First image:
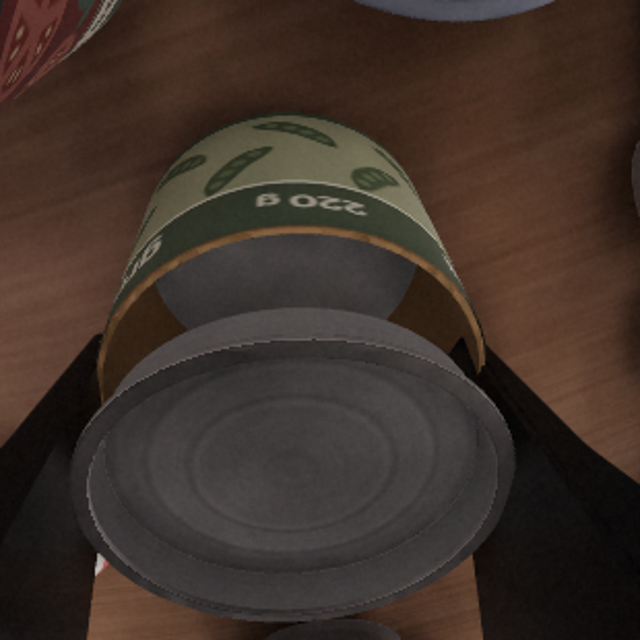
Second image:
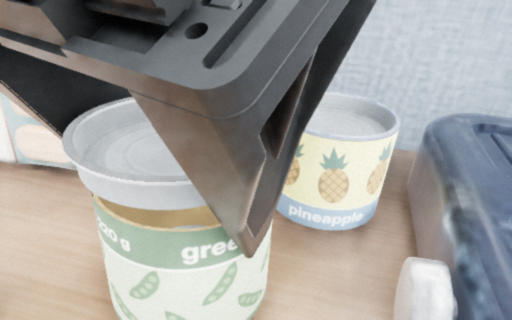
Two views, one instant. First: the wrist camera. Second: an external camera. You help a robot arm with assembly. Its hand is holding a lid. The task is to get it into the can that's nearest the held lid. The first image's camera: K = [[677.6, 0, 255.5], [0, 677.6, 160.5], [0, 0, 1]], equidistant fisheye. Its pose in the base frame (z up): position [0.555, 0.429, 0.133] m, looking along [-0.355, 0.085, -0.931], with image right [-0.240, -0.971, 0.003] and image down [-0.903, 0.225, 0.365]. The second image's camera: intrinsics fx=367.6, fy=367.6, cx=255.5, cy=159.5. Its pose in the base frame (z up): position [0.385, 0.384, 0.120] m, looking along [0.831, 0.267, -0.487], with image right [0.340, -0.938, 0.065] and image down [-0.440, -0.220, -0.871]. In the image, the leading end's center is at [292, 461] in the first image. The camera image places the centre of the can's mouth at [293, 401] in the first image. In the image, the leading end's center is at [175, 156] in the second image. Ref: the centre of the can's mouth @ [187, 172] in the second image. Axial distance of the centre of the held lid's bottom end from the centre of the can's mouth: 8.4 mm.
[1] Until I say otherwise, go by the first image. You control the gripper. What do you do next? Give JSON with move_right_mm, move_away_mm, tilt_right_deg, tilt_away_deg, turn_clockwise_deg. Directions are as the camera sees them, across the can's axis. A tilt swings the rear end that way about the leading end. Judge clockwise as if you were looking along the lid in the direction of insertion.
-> {"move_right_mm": 0.8, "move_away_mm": -5.1, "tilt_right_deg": 0, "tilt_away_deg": 0, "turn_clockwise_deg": 0}
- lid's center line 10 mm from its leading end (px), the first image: [295, 511]
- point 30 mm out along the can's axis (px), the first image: [304, 554]
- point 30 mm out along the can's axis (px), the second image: [185, 91]
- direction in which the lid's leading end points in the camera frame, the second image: [-0.06, 0.87, 0.49]
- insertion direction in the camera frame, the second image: [-0.07, 0.87, 0.49]
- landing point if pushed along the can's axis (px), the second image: [176, 178]
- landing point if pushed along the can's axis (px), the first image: [290, 424]
